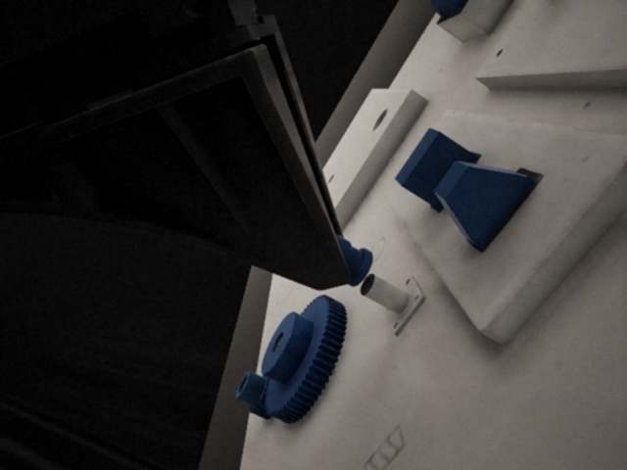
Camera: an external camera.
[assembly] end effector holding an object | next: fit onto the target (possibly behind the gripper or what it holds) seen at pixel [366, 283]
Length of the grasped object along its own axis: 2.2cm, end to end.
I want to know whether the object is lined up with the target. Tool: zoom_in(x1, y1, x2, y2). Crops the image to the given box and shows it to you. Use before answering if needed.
zoom_in(310, 210, 410, 310)
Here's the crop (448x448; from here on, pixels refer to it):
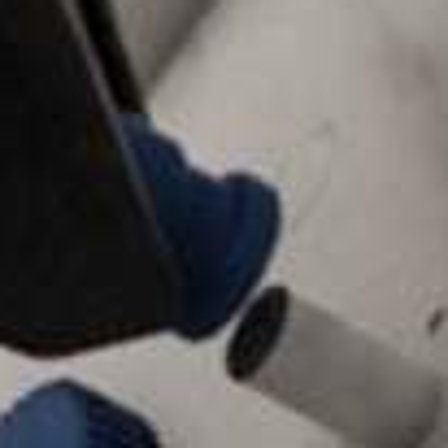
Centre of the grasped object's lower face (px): (233,265)
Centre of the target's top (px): (253,329)
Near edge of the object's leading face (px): (263,280)
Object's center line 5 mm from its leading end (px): (181,237)
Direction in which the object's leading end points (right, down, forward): [0.86, 0.47, 0.21]
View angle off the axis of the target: 69°
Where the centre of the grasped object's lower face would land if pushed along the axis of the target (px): (266,284)
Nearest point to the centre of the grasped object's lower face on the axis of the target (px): (219,311)
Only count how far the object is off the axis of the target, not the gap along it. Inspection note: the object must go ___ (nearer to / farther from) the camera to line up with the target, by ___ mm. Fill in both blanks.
Nearer to, 2 mm
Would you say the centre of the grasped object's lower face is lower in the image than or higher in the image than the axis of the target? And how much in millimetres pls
4 mm higher
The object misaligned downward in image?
No
